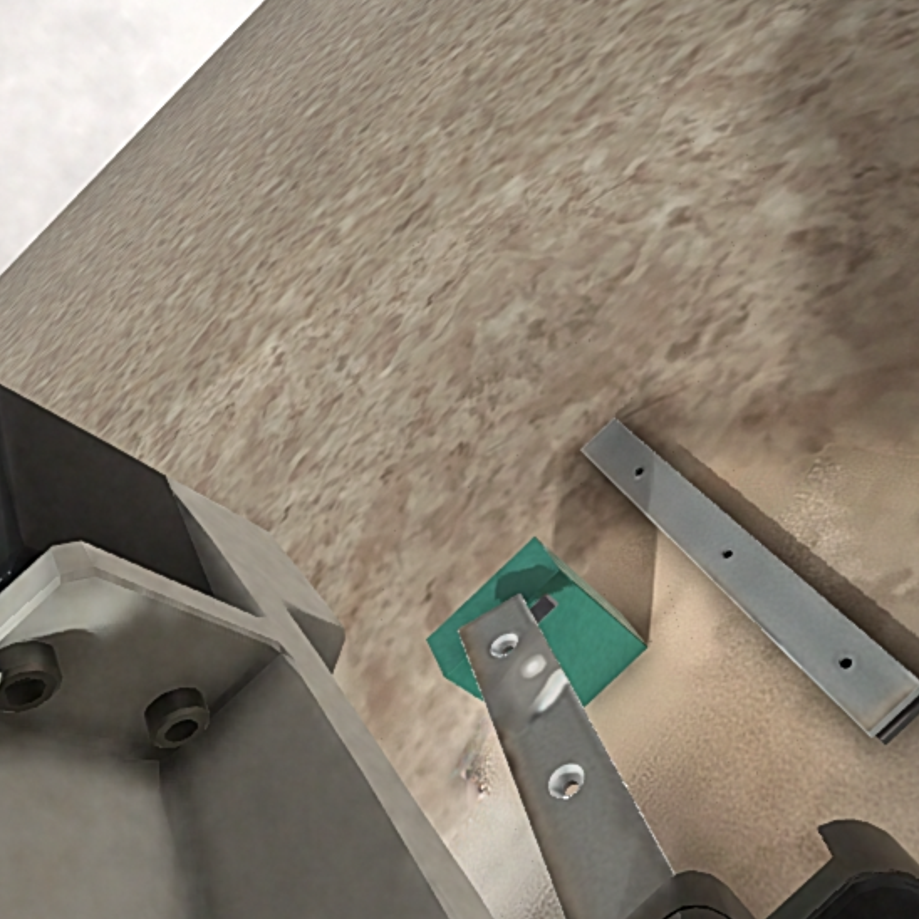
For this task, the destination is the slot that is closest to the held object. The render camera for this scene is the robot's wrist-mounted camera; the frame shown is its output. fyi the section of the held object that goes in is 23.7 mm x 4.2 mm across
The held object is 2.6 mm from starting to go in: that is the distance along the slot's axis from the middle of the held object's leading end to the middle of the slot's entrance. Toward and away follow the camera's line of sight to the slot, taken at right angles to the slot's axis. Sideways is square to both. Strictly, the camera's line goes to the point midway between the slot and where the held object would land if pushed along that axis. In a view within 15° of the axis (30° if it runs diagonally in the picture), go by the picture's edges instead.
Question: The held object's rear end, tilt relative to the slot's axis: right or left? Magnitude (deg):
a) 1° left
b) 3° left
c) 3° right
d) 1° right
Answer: b

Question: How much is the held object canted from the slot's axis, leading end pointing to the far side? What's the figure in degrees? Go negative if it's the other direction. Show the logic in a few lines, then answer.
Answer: Leading end at [491, 615]
50 mm back along its center line: [533, 707]
If it were straight, that would be at [558, 727]
The difference has a component of 25.9 px to the near side
At about 2.24 px/mm, that's 25.9 / 2.24 = 11.6 mm
Its rear end leans asin(11.6 / 50) = 13° that way, so its leading end points to the far side
=> 13

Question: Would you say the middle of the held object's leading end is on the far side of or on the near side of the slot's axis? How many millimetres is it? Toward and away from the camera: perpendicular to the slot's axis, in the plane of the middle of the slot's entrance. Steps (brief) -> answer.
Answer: Leading end at [491, 615], slot at [521, 627]
Gap along the axis ≈ 2.6 mm
Pushed straight in, it lands at [488, 610]
Its miss has a component of 33.1 px to the near side
Scale that way ≈ 2.06 px/mm
Offset = 33.1 / 2.06 = 16.1 mm
=> Near side, 16.1 mm

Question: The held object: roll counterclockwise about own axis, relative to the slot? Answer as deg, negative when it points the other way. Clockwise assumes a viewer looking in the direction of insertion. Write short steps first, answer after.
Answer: Across its leading end, its midline runs from [459, 633] to [522, 596]
Matched to the slot, that would run from [465, 639] to [517, 590]
So it's rolled about 15° clockwise
=> -15
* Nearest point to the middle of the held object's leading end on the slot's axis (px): [524, 632]
